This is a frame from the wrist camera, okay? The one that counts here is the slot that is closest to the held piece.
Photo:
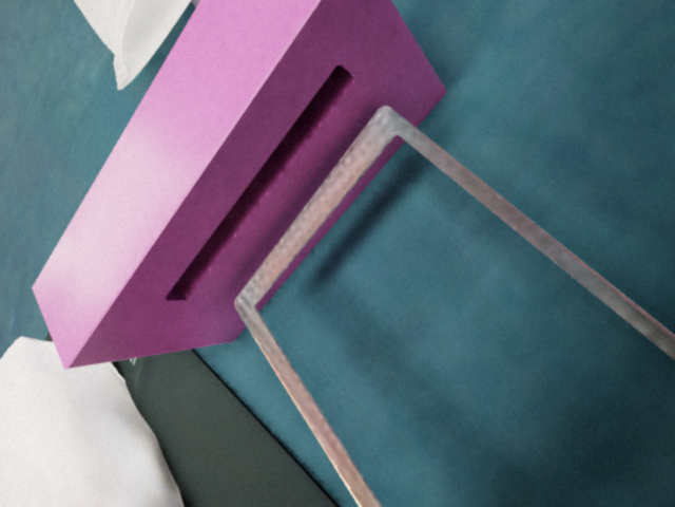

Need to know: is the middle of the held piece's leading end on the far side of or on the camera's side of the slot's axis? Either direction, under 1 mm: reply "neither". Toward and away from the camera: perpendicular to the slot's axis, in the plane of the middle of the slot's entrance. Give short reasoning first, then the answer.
Leading end at (303, 212), slot at (252, 198)
Gap along the axis ≈ 5.6 mm
Pushed straight in, it lands at (293, 201)
Its miss has a component of 28.7 px away from the camera
Scale that way ≈ 1.91 px/mm
Offset = 28.7 / 1.91 = 15.0 mm
Answer: far side
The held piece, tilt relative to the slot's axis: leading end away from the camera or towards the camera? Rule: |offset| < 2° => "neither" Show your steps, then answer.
If it were straight, the held piece would be seen about 59° from end-on
It's seen about 54° from end-on
Its back end leans 59 - 54 = 5° towards the camera, so its leading end points away from the camera
Answer: away
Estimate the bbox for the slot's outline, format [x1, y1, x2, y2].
[162, 62, 356, 300]
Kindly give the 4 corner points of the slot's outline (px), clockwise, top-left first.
(339, 62), (356, 79), (187, 300), (162, 300)
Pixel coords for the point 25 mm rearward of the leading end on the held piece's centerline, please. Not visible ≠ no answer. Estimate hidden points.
(350, 266)
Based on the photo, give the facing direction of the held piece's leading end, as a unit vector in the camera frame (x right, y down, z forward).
[-0.58, -0.66, 0.47]
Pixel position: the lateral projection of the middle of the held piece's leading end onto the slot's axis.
(262, 211)
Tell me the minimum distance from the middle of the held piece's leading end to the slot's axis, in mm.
17.7
